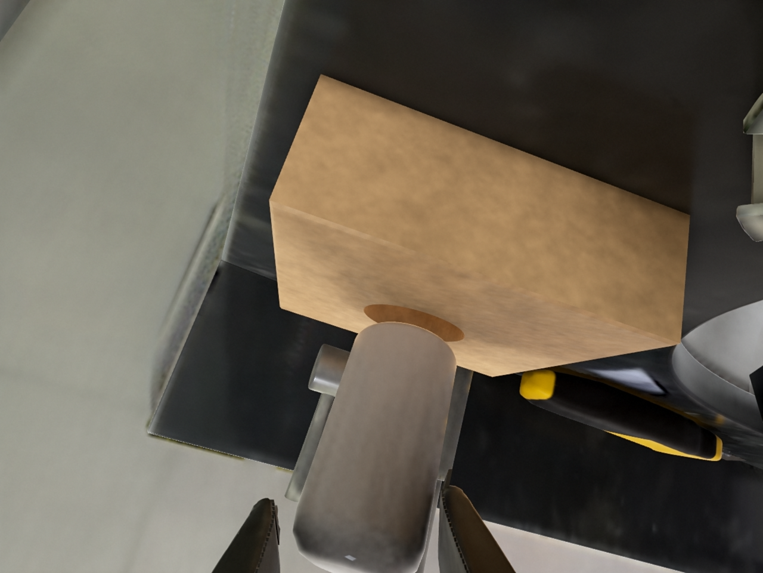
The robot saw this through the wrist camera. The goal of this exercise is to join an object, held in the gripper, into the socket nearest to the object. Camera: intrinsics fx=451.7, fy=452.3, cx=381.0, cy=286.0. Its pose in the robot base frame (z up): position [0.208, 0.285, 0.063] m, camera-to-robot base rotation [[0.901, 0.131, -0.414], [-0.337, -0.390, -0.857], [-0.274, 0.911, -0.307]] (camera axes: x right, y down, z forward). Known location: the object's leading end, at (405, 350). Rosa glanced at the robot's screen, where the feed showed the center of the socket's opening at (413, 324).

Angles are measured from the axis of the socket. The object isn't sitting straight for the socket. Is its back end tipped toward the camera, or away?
Toward

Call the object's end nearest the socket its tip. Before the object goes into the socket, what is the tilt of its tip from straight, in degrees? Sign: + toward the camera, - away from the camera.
-20.1°

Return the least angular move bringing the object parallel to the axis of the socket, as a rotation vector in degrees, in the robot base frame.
[19, -7, 0]

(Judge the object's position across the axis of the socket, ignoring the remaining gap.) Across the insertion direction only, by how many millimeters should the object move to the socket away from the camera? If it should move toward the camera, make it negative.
+2.1 mm

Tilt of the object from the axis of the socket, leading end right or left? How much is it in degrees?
0.5 degrees left

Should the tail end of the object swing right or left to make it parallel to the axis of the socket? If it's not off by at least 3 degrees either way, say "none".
none

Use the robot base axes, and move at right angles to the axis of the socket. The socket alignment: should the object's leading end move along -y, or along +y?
-y

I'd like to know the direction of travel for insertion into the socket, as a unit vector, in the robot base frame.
[0.00, 0.00, -1.00]

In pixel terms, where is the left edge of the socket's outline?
(363, 310)

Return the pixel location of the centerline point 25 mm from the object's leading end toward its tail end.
(383, 435)

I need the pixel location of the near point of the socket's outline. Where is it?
(417, 310)

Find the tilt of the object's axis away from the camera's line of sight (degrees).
58.9

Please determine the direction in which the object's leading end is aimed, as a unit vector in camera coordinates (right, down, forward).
[0.25, -0.75, 0.61]

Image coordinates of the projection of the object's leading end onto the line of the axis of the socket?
(405, 351)

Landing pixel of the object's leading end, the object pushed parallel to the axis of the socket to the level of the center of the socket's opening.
(413, 322)
